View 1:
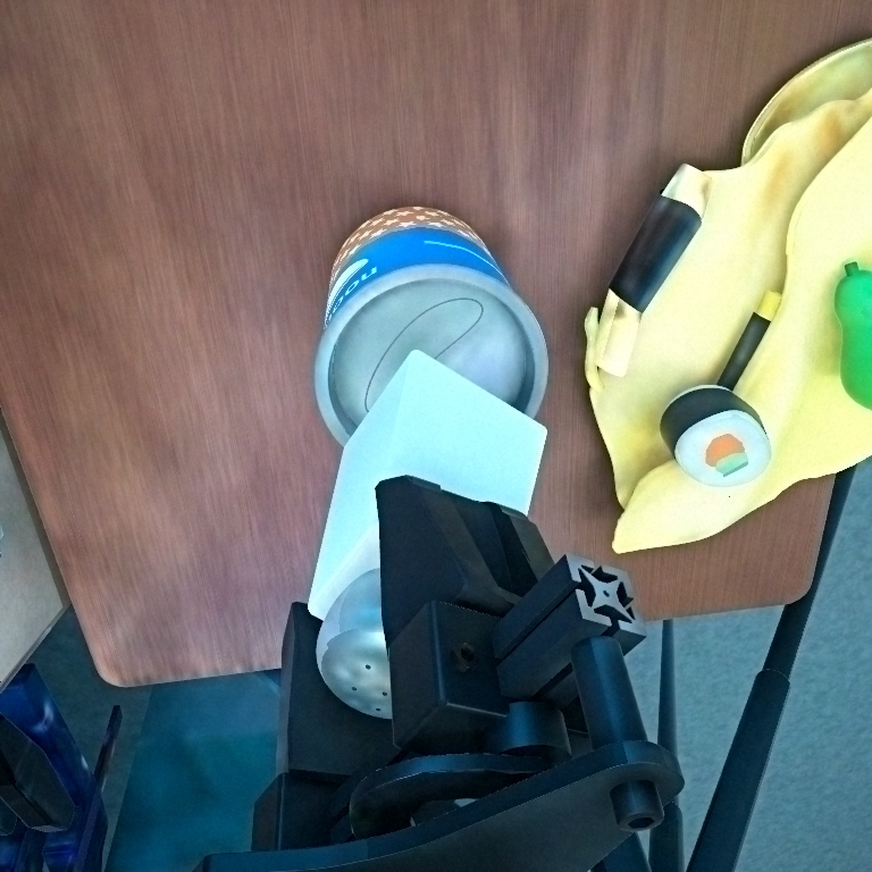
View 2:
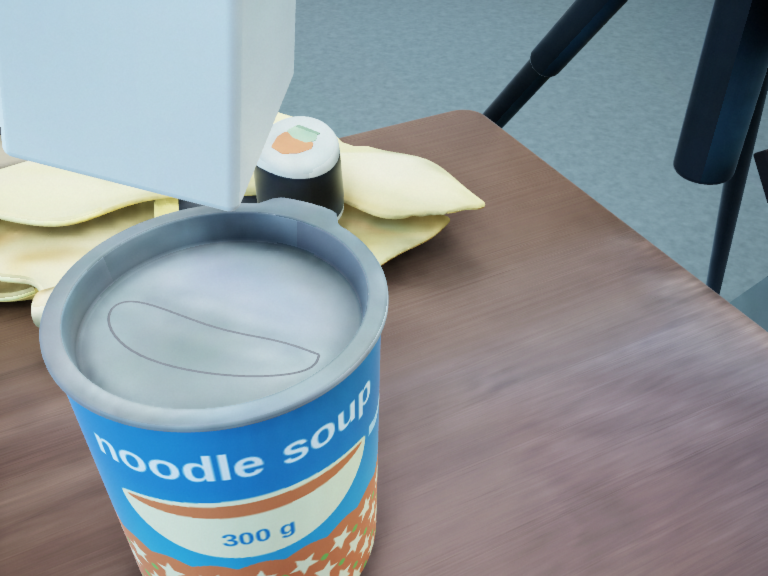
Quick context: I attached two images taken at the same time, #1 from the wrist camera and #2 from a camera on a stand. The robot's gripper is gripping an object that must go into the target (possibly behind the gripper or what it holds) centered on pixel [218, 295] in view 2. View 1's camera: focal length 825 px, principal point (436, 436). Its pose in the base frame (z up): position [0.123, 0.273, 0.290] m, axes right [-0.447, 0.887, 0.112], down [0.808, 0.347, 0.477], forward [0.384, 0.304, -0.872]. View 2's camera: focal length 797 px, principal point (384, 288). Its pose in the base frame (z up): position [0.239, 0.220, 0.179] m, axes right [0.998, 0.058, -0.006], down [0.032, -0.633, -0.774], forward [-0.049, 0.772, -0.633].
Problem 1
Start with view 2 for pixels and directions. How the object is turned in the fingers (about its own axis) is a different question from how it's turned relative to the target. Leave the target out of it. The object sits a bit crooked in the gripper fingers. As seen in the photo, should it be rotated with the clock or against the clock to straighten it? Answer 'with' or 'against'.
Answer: against
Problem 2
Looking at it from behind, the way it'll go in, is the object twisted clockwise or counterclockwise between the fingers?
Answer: clockwise
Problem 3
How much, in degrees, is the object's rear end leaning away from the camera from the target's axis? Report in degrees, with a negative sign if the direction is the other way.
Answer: -14
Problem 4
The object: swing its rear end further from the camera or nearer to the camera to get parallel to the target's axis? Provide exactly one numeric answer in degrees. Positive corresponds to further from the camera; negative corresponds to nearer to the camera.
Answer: 14
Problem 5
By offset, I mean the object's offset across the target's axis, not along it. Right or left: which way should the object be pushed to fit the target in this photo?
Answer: It should be pushed to the right.
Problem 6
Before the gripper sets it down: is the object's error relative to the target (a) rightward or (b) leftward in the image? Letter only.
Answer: b
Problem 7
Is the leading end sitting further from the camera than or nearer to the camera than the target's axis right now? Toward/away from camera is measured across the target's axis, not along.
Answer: Nearer
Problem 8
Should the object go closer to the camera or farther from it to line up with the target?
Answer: Farther
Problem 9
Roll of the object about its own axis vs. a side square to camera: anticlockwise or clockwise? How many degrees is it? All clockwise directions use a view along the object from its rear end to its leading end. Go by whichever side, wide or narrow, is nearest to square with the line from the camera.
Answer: Clockwise, 20°
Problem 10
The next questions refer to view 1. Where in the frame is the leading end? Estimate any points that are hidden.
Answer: (443, 437)
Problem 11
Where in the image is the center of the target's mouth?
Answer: (432, 380)
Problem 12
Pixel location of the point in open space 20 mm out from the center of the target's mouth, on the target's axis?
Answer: (441, 412)
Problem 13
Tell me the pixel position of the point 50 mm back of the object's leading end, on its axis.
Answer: (407, 588)
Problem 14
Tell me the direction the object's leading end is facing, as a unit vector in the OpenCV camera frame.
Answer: [0.14, -0.56, 0.81]
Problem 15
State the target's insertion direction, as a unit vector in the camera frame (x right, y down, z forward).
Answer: [-0.11, -0.48, 0.87]
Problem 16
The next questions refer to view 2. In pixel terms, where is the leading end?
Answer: (161, 112)
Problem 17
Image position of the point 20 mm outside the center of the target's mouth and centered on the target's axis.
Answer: (202, 209)
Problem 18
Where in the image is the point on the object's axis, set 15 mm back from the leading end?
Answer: (159, 30)
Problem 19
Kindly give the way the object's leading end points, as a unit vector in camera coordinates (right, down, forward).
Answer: [-0.19, 0.63, 0.76]
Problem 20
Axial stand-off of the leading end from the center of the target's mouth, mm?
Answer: 40.7 mm
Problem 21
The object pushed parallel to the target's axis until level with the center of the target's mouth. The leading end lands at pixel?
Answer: (200, 306)
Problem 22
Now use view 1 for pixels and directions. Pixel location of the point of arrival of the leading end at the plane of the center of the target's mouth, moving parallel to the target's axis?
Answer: (426, 367)
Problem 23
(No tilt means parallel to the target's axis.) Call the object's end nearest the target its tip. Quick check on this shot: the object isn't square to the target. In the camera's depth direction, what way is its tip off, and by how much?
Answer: Toward the camera, 3°
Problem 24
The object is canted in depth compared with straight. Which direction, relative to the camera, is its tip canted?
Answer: Toward the camera
